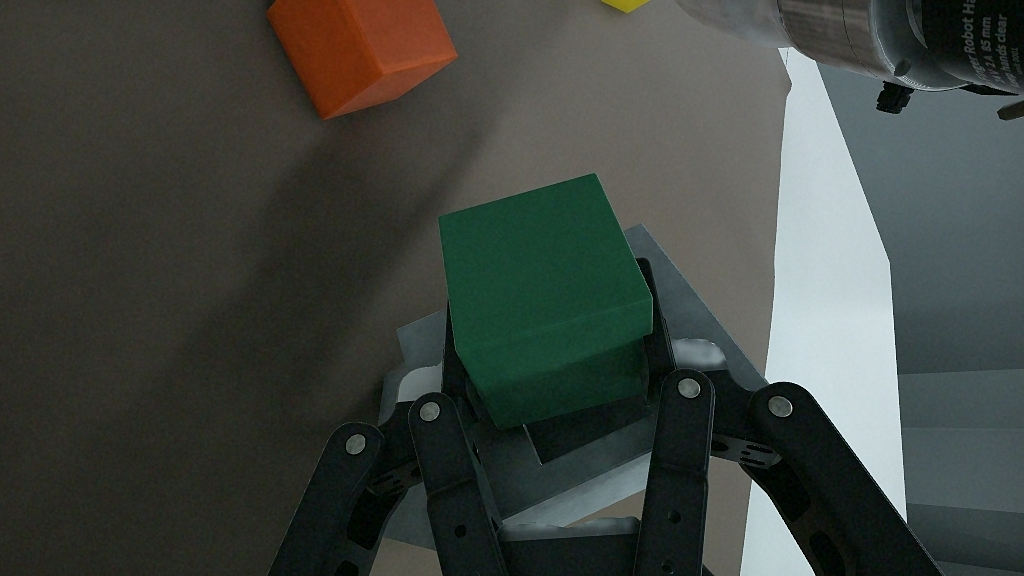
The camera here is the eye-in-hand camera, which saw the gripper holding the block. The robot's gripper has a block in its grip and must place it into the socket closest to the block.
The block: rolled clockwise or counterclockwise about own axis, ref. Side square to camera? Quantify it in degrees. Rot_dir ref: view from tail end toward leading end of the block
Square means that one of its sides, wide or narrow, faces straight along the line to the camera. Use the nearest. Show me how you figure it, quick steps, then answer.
Across its leading end, its midline runs from (486, 365) to (627, 328)
Square to the camera, that would run from (486, 364) to (627, 329)
So it's rolled about 1° counterclockwise
Final answer: 1° counterclockwise

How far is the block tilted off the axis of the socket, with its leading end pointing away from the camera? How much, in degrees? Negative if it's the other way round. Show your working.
If it were straight, the block would be seen about 31° from end-on
It's seen about 32° from end-on
Its tail end leans 32 - 31 = 1° farther from the camera, so its leading end points closer to the camera
Final answer: -1

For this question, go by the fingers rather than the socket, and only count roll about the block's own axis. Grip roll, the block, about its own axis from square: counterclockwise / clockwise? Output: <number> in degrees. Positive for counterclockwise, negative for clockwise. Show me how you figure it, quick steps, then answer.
Across its leading end, its midline runs from (486, 365) to (627, 328)
Square in the fingers, that would run from (485, 355) to (629, 337)
So it's rolled about 9° counterclockwise
Final answer: 9

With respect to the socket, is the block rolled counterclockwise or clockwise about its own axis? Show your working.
Across its leading end, its midline runs from (486, 365) to (627, 328)
Matched to the socket, that would run from (489, 375) to (622, 318)
So it's rolled about 10° clockwise
Final answer: clockwise

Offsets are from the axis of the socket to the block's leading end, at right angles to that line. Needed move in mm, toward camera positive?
6.9 mm

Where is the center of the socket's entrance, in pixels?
(581, 363)

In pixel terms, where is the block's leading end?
(556, 346)

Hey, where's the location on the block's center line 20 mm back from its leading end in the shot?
(548, 312)

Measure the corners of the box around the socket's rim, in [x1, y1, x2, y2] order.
[485, 279, 693, 465]

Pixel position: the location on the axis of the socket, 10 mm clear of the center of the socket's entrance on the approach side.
(577, 348)

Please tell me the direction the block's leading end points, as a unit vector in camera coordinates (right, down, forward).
[0.19, 0.60, 0.77]

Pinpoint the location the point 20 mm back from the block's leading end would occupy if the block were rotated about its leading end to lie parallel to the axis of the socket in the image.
(547, 313)

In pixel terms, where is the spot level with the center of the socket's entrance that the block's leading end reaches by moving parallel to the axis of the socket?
(557, 350)
